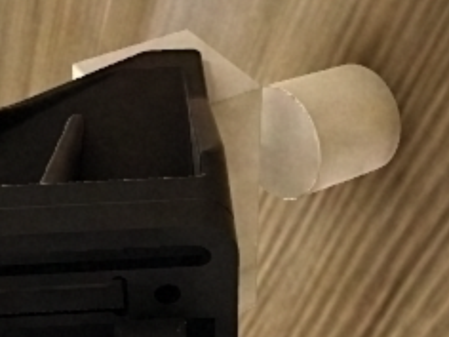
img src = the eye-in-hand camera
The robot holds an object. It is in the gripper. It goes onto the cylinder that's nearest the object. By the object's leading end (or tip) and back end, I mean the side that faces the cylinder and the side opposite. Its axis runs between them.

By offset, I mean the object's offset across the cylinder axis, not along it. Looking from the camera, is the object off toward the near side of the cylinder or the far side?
Near side
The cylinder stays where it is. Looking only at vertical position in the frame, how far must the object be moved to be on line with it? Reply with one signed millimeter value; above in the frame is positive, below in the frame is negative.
+2.6 mm
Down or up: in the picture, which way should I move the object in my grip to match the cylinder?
up
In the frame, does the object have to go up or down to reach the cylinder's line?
It has to go up in the frame.
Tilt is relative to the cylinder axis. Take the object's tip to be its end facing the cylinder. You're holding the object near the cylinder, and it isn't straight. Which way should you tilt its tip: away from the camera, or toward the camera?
away
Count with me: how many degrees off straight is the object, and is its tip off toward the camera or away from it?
12 degrees, toward the camera.
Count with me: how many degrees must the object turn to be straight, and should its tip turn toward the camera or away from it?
12 degrees, away from the camera.
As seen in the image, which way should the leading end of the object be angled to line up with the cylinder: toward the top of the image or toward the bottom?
bottom
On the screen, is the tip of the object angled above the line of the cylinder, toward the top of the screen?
Yes
